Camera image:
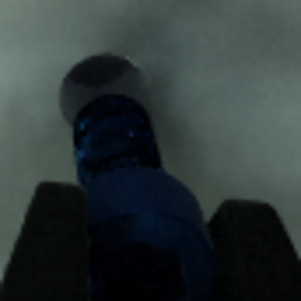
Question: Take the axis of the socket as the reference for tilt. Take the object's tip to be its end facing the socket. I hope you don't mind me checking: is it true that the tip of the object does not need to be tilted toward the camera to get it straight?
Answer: Yes

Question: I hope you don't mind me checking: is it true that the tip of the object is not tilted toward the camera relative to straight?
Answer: No

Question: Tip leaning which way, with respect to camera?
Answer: Toward the camera.

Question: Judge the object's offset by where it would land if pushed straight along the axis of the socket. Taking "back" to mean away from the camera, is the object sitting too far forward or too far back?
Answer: too far back

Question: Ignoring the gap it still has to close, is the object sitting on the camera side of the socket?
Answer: No

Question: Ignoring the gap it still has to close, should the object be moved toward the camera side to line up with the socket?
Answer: Yes
